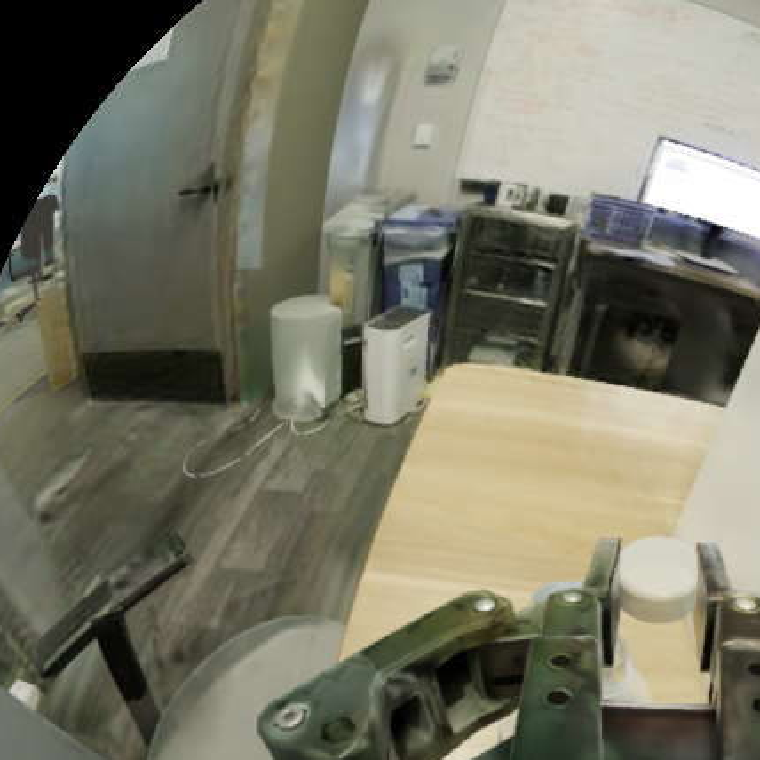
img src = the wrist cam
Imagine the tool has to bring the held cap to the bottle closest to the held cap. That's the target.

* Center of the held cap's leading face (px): (657, 590)
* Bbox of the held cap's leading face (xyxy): [615, 560, 699, 624]
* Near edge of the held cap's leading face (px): (646, 623)
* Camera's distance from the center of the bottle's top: 17.6 cm
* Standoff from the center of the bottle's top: 36 mm
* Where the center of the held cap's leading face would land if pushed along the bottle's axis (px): (627, 658)
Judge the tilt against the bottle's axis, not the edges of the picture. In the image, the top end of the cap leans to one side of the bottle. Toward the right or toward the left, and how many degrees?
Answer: Toward the left, 14°
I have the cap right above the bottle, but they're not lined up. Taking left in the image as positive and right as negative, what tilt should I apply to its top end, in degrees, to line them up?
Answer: -14°
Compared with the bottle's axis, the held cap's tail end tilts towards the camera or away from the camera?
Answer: Towards
